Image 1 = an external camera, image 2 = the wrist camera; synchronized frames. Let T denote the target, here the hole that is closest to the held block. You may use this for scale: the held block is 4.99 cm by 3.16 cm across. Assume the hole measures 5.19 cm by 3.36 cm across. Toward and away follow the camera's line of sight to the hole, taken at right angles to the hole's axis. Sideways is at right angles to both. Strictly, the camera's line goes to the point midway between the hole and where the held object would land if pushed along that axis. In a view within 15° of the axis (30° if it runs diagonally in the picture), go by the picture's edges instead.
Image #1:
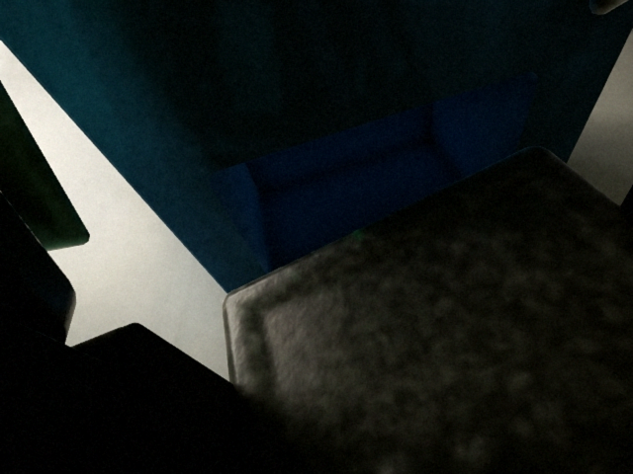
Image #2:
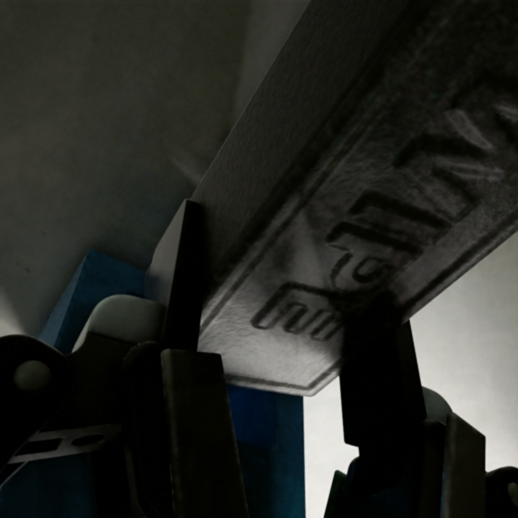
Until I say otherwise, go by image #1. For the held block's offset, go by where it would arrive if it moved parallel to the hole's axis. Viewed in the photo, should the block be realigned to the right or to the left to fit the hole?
Right
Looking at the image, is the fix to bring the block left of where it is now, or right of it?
The fix is to bring it right.
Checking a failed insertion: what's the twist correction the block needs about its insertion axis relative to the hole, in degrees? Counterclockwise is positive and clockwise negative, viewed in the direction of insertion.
-10.3°
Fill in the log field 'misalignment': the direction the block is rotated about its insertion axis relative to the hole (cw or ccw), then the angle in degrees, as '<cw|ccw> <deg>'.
ccw 10.3
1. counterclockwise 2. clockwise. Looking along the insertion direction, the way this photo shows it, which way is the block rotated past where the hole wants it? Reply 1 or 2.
1
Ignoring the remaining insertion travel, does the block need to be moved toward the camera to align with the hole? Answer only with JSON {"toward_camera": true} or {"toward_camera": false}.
{"toward_camera": true}
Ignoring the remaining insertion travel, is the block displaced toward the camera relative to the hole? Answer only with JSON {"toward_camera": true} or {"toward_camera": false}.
{"toward_camera": false}
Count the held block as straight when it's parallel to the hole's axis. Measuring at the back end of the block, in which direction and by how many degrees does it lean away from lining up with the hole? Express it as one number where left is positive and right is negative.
-3.0°
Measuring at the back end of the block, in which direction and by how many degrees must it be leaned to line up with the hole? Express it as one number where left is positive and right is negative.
+3.0°
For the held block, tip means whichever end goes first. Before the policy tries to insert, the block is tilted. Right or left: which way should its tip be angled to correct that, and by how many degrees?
Right, 3.0 degrees
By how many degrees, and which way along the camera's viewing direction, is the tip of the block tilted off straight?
2.0° toward the camera
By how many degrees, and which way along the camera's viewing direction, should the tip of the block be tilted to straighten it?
2.0° away from the camera
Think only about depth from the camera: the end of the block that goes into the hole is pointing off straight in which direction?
Toward the camera
